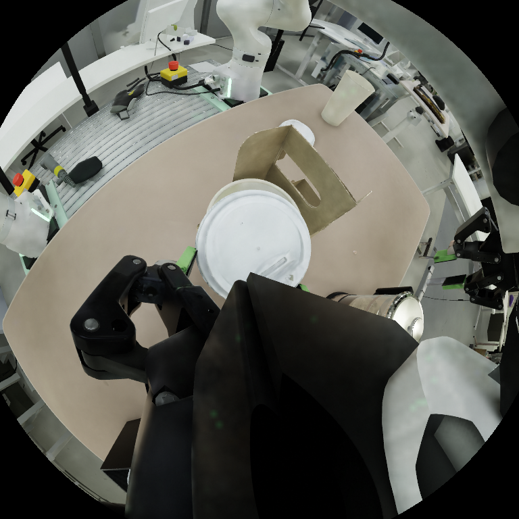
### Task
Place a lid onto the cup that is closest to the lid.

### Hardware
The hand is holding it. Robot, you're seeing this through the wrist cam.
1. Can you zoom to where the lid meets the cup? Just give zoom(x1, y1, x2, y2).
zoom(100, 110, 400, 410)
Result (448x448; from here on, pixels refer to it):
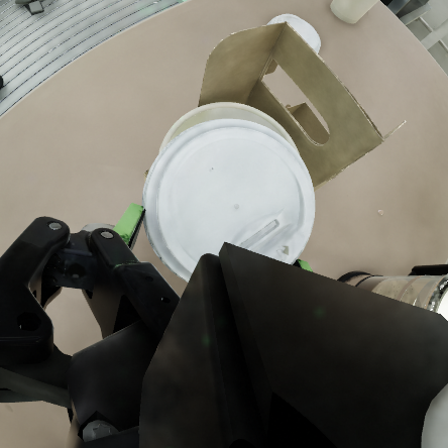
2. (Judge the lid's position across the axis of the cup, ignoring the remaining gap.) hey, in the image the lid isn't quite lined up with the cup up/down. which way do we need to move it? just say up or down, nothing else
up
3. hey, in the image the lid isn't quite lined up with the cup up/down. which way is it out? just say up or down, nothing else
down
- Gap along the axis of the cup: 10.1 mm
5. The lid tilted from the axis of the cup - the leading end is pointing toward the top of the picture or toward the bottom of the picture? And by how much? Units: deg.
Up, 12 deg
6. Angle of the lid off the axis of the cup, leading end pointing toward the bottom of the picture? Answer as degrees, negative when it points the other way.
-12
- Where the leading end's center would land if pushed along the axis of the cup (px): [228, 209]
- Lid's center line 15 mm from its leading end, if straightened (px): [239, 199]
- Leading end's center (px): [232, 206]
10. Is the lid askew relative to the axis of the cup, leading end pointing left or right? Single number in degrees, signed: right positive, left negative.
0
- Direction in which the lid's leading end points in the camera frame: [-0.23, -0.06, 0.97]
